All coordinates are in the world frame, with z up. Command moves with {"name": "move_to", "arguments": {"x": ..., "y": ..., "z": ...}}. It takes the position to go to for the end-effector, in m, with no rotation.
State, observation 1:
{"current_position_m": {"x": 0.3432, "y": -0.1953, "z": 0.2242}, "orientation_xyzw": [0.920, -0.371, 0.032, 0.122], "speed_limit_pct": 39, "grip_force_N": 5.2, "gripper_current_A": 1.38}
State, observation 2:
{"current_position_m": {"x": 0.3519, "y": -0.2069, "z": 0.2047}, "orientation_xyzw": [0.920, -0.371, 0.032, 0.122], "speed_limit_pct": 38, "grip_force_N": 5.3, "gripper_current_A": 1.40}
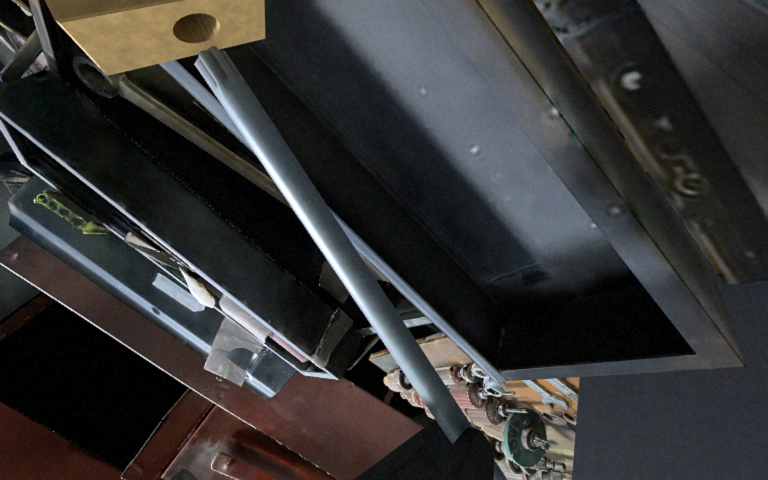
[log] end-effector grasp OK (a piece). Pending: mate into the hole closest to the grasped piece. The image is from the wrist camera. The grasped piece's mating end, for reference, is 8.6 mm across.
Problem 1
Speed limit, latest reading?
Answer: 38%
